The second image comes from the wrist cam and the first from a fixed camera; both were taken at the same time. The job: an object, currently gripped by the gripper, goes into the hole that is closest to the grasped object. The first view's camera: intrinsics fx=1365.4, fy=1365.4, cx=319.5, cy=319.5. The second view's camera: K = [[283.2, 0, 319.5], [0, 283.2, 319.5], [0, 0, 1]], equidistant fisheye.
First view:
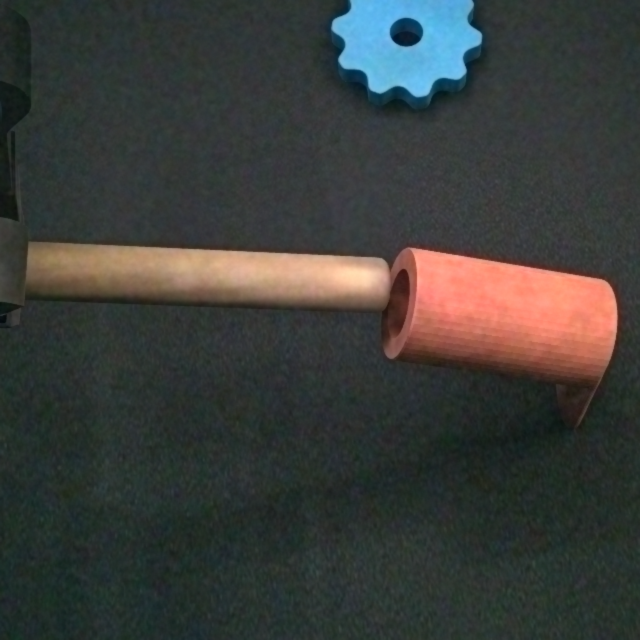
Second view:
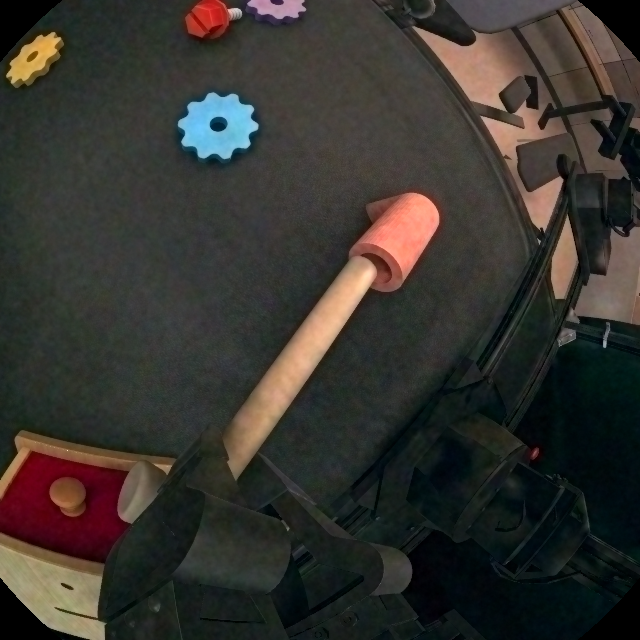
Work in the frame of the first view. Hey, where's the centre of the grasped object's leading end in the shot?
x=386, y=285
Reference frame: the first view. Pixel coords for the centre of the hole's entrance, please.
x=398, y=303
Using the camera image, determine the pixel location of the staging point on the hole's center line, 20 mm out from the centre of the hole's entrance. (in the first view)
x=330, y=292
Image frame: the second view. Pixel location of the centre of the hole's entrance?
x=374, y=268
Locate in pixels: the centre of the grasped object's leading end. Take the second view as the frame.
x=364, y=265
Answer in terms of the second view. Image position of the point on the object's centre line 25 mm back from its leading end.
x=339, y=302
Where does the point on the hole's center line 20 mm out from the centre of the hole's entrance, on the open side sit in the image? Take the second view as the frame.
x=355, y=294
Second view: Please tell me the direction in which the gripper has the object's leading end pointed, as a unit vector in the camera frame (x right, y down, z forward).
[0.54, -0.77, 0.34]
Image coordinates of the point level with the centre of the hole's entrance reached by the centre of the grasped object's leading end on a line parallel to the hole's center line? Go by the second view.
x=368, y=261
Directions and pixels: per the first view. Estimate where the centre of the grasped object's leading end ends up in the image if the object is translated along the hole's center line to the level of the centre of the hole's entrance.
x=398, y=287
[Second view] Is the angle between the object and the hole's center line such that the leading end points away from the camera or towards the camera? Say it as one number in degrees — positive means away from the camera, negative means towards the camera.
-6
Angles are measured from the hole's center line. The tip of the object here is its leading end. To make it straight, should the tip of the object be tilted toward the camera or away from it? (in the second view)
The tip should be tilted 6° away from the camera.
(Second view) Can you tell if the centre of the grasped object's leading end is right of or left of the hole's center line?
Left
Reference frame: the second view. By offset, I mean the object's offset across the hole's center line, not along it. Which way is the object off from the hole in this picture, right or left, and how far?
Left, 5.0 mm
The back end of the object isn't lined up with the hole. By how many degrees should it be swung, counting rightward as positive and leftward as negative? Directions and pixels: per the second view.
-4°
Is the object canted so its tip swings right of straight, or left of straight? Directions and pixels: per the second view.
Left
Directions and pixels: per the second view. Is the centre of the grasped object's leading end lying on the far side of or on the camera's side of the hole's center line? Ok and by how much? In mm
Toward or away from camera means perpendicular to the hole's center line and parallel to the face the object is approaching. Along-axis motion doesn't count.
1.6 mm to the camera's side
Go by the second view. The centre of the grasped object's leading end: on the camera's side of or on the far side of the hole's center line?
Camera's side
